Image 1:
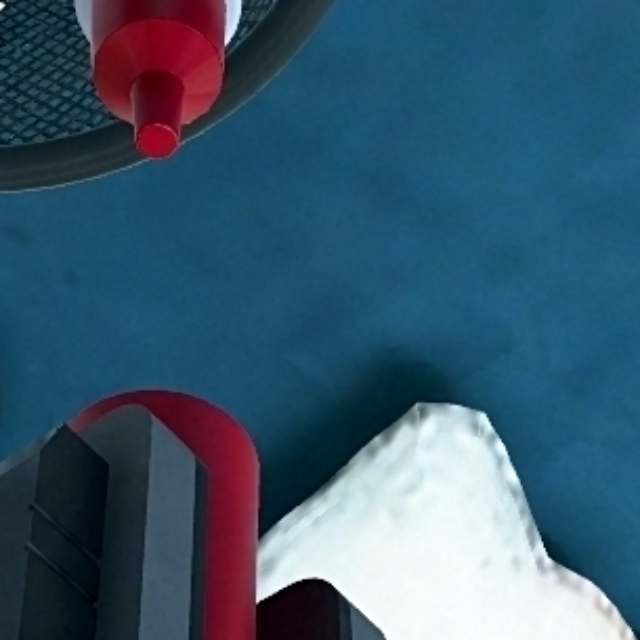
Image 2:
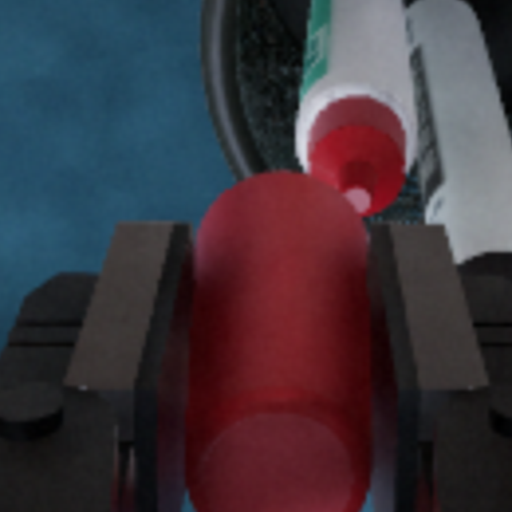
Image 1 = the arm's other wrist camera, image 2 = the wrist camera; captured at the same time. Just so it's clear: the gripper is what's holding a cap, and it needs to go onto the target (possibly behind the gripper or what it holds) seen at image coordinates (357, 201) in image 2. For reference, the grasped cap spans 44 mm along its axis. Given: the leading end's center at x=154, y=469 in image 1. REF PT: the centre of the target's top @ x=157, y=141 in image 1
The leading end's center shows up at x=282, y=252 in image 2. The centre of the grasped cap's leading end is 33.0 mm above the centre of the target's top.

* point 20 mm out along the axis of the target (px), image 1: x=151, y=271
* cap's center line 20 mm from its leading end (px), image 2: x=280, y=341
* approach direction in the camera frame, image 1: [-0.03, -0.68, 0.74]
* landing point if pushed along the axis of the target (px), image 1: x=164, y=240
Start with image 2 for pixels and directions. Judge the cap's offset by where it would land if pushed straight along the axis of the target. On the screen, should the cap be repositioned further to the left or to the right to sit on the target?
It should be repositioned further to the right.
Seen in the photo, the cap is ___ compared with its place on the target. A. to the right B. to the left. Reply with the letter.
B
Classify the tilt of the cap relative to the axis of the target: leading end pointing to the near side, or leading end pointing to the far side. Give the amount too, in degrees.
1.3 degrees to the near side
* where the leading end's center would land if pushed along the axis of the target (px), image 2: x=284, y=148
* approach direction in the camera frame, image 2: [-0.04, -0.23, 0.97]
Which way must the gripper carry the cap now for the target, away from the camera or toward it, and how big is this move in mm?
Away from the camera, 7 mm.
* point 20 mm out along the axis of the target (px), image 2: x=363, y=264
